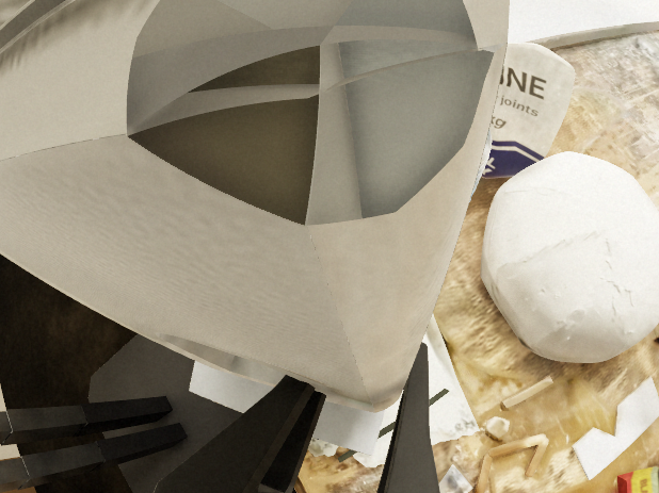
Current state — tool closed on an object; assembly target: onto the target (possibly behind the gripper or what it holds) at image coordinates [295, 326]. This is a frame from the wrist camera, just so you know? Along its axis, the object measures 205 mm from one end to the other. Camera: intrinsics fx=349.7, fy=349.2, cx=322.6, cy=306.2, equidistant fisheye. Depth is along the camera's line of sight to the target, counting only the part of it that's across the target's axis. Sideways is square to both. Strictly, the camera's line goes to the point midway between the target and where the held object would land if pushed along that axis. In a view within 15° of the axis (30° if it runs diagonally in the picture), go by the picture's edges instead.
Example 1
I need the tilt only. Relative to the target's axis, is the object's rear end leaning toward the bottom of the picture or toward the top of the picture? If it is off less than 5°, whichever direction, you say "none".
up

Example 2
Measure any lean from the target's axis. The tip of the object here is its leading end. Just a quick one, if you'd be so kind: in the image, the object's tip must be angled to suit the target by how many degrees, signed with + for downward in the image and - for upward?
-11°

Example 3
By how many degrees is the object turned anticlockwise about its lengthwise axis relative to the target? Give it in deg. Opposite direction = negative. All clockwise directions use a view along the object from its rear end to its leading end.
+1

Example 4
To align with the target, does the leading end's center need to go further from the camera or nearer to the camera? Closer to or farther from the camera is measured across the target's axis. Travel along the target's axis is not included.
further

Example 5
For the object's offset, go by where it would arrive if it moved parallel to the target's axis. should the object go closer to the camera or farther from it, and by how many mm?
farther from the camera, 9 mm

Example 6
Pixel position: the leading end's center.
(317, 294)

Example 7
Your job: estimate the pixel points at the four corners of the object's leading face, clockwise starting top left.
(260, 204), (433, 229), (396, 418), (199, 363)

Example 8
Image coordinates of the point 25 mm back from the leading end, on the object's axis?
(308, 273)

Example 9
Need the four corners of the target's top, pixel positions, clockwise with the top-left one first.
(233, 216), (422, 248), (372, 456), (184, 395)

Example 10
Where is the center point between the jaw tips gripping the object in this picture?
(378, 338)

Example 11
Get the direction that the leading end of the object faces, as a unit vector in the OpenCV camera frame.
[0.16, 0.35, 0.92]

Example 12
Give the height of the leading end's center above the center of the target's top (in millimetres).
25

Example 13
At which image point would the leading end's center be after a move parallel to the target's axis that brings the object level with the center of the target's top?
(326, 302)
